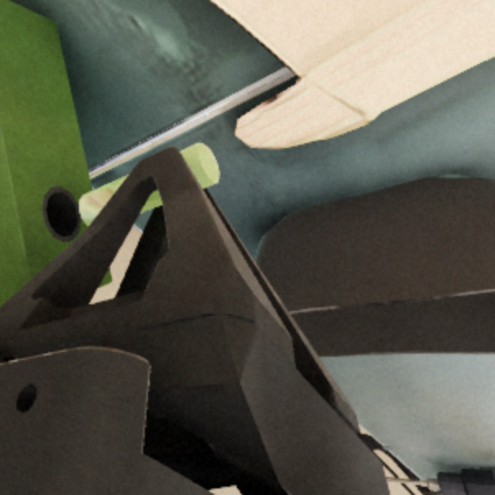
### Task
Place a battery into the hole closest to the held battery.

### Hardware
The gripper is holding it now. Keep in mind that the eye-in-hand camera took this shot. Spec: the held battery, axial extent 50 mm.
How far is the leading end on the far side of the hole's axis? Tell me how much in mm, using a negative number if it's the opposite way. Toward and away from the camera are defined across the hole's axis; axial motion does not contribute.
6.0

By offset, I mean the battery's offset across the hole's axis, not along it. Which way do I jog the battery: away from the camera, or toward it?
toward

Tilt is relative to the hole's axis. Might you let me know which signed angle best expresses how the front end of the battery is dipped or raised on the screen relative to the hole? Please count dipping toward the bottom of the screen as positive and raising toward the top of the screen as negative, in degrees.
+6°

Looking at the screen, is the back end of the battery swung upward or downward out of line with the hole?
upward
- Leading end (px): (89, 213)
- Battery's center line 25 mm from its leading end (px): (145, 189)
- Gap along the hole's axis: 7.3 mm
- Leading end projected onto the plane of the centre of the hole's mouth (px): (74, 217)
